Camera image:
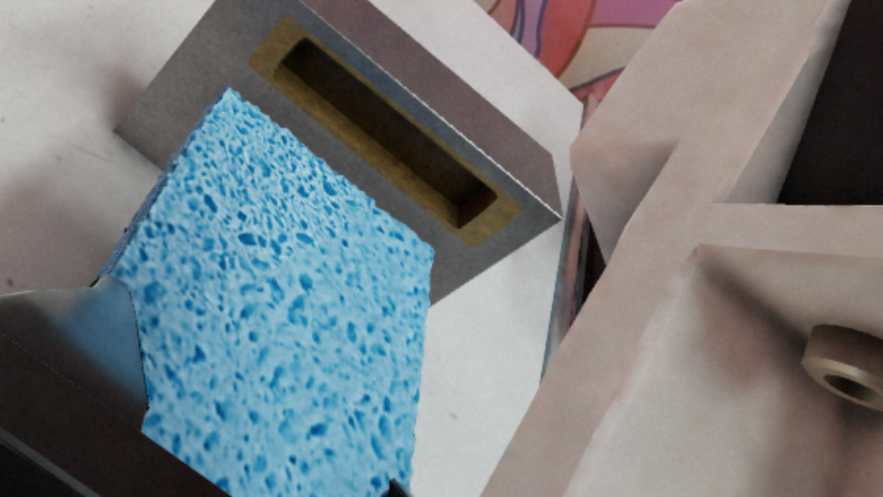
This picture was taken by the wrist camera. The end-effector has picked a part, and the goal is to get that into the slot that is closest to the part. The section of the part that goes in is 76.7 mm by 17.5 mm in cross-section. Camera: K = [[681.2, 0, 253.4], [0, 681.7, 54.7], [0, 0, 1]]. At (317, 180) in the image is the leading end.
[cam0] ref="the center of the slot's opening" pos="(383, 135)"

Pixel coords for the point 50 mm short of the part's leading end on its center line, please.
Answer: (270, 320)
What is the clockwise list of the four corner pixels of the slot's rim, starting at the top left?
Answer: (304, 34), (502, 197), (457, 230), (267, 74)
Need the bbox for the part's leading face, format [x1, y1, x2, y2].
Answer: [203, 85, 431, 268]
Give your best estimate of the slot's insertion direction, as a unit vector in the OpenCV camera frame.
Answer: [0.28, -0.42, 0.86]
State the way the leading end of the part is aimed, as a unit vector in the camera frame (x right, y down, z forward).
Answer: [0.29, -0.48, 0.83]
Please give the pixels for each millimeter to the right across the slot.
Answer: 3.3
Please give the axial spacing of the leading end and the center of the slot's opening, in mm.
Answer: 22.9 mm
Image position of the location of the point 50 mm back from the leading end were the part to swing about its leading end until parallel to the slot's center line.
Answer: (273, 310)
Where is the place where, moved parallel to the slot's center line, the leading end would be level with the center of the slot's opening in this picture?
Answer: (332, 138)
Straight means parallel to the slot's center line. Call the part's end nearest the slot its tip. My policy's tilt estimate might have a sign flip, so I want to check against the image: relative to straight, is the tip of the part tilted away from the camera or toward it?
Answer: The tip is tilted toward the camera.
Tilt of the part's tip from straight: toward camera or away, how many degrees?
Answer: Toward, 4°
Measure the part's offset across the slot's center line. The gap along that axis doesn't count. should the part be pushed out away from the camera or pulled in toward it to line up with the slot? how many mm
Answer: pulled in toward the camera, 6.4 mm
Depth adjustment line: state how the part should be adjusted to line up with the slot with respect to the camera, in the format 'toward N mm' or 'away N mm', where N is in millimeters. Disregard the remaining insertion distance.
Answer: toward 6.4 mm
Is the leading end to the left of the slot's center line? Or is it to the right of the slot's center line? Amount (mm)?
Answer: left, 15.0 mm
